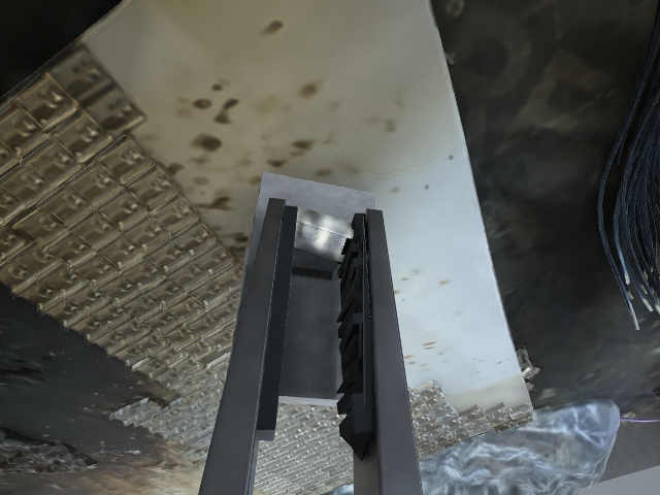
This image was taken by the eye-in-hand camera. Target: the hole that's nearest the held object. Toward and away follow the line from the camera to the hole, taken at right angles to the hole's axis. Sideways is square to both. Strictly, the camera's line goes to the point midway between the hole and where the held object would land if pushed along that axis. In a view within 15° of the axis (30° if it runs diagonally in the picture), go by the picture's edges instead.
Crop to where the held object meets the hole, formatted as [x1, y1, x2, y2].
[220, 170, 350, 300]
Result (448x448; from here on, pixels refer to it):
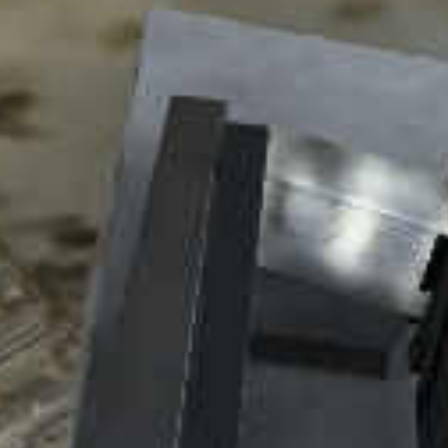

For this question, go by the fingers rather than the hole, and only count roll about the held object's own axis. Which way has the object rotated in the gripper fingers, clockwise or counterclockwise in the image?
Clockwise

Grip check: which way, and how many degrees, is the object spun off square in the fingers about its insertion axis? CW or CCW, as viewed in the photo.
CW 15°

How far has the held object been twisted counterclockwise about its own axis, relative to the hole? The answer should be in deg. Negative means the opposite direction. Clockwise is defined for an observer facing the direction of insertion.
-15

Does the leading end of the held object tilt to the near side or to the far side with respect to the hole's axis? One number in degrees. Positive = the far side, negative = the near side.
-3

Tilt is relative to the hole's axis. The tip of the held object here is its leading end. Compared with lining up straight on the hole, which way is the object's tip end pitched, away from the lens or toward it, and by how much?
Toward the lens, 3°

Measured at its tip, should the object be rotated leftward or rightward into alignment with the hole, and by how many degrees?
Leftward, 7°

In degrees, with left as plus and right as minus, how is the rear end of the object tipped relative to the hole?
+7°

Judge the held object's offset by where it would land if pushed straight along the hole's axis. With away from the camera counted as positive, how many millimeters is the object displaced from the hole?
0.7 mm

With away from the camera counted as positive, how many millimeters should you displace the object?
-0.7 mm
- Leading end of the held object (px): (339, 271)
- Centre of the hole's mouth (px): (312, 335)
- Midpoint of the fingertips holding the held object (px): (351, 211)
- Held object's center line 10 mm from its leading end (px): (354, 196)
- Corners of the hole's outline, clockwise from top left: (215, 287), (411, 316), (408, 382), (206, 355)
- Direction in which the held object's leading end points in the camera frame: [-0.14, 0.54, 0.83]
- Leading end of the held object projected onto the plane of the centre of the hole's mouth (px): (312, 327)
